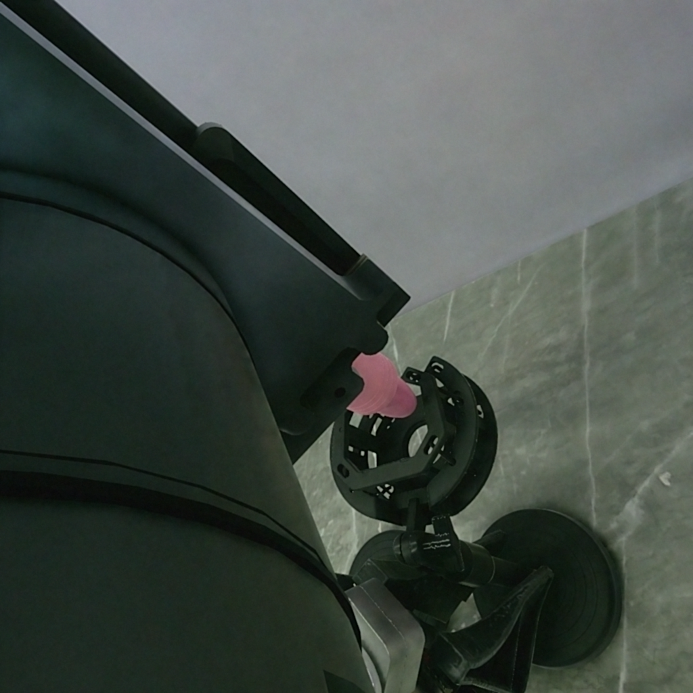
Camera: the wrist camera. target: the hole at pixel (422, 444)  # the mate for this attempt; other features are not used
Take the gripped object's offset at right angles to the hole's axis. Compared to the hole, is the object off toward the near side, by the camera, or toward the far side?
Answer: Toward the near side, 12 mm.
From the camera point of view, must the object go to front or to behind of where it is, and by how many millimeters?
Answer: To behind, 12 mm
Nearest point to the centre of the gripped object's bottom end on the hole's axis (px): [377, 419]
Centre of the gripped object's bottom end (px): [404, 403]
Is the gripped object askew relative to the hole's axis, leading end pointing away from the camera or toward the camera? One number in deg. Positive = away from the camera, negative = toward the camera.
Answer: 7
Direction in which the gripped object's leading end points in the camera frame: [0.57, 0.36, 0.74]
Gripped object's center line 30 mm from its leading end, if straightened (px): [372, 384]
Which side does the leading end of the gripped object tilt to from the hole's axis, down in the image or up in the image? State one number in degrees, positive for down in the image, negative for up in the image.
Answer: -1
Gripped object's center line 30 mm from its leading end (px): [376, 388]
